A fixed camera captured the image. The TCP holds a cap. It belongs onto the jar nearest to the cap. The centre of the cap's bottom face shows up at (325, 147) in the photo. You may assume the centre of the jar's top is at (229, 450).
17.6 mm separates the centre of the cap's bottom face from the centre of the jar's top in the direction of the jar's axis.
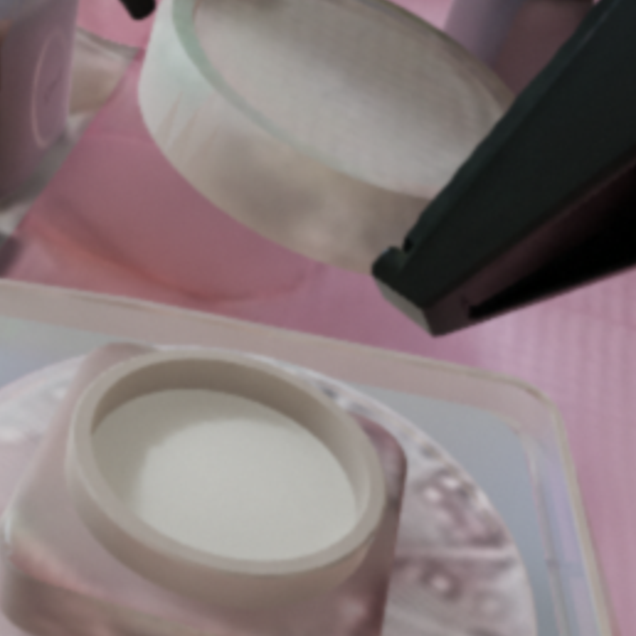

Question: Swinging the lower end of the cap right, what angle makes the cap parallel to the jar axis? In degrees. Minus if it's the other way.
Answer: +8
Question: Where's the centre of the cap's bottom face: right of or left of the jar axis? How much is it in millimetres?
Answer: Right, 1 mm
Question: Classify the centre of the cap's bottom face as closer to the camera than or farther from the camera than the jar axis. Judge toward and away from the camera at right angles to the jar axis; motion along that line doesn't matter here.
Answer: Farther
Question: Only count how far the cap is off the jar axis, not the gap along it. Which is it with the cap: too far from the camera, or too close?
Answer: Too far from the camera, 18 mm.
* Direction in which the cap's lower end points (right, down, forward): [-0.30, 0.59, 0.75]
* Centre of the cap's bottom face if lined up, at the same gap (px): (282, 265)
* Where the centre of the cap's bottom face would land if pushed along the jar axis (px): (273, 324)
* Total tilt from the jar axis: 8°
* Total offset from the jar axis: 18 mm
